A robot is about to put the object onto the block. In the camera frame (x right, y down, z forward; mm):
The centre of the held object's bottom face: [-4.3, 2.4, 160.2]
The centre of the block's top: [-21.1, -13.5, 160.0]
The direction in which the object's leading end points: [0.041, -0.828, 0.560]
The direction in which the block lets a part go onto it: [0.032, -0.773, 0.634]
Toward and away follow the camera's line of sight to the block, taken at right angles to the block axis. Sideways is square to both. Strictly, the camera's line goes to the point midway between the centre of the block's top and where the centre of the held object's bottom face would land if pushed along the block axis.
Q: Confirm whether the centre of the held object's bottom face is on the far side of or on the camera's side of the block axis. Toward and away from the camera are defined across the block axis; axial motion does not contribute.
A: Far side
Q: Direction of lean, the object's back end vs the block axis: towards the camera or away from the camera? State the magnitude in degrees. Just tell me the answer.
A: 5.3° away
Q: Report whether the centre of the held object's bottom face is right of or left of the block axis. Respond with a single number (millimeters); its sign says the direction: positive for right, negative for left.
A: +18.4
